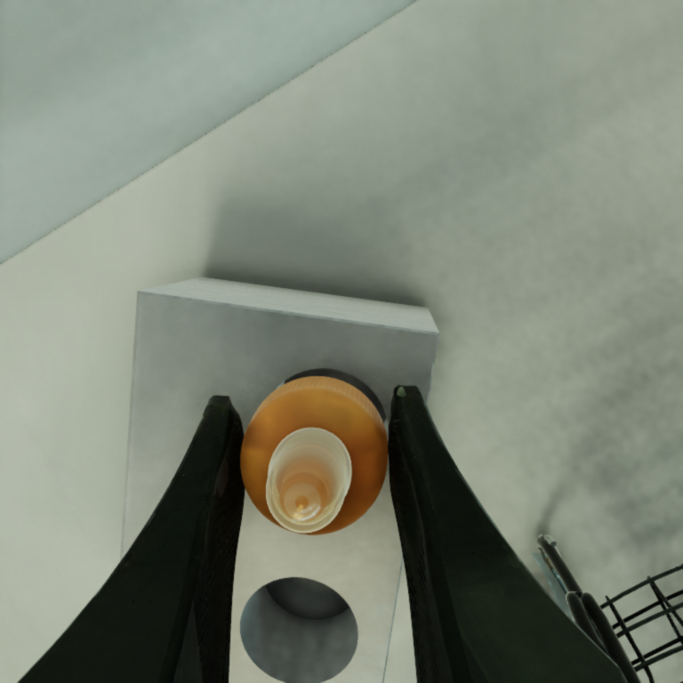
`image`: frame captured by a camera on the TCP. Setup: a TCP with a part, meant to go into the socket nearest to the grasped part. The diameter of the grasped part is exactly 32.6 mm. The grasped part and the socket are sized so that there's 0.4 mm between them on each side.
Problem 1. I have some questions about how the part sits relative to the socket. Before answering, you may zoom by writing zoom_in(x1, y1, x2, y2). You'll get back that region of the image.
zoom_in(150, 300, 510, 660)
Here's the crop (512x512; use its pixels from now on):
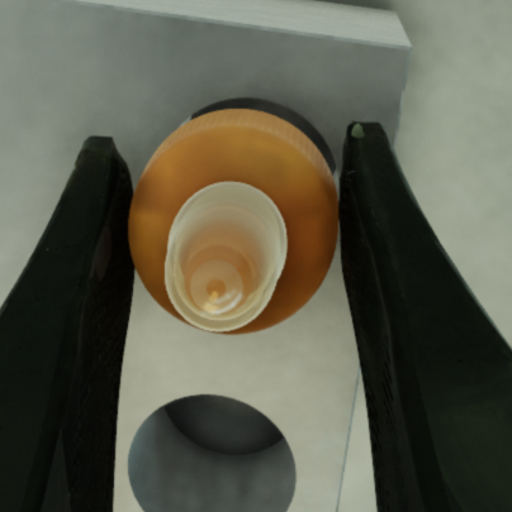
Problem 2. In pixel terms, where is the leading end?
[238, 208]
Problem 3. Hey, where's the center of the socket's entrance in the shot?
[247, 186]
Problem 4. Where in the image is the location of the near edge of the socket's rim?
[278, 103]
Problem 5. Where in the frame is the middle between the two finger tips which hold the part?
[234, 164]
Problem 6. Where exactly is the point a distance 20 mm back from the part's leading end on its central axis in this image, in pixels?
[229, 227]
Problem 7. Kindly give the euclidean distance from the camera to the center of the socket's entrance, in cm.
15.9 cm
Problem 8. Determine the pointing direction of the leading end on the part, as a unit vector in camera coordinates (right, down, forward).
[0.02, 0.04, 1.00]
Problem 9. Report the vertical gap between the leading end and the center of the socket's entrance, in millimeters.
17.0
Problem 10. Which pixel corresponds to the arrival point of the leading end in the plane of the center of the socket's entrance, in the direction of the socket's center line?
[249, 176]
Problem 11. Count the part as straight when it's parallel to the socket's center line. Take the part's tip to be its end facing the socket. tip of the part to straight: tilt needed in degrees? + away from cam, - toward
-13°
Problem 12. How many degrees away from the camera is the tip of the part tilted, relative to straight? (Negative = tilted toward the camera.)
13°
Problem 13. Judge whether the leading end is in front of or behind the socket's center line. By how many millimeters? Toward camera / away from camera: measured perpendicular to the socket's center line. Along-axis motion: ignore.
2.0 mm in front
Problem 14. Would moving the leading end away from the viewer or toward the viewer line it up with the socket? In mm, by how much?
2.0 mm away
